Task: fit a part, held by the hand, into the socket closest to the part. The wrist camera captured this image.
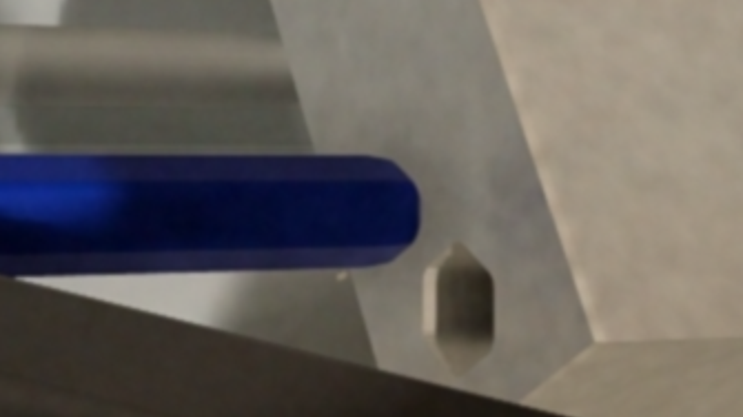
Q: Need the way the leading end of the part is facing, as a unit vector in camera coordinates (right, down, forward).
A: [0.82, 0.05, 0.57]
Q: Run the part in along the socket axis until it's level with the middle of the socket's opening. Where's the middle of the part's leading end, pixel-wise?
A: x=472, y=210
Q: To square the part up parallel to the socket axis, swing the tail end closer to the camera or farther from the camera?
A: farther
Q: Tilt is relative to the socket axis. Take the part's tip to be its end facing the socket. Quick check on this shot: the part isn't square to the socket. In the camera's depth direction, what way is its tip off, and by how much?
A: Away from the camera, 2°
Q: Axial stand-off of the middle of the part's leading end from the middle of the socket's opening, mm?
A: 5 mm
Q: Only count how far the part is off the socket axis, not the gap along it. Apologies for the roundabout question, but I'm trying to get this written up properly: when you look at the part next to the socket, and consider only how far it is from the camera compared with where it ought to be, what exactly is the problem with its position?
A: It's too close to the camera
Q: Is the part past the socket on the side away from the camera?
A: No
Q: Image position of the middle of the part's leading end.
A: x=404, y=210
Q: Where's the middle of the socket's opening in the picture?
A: x=457, y=309
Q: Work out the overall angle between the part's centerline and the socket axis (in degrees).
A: 2
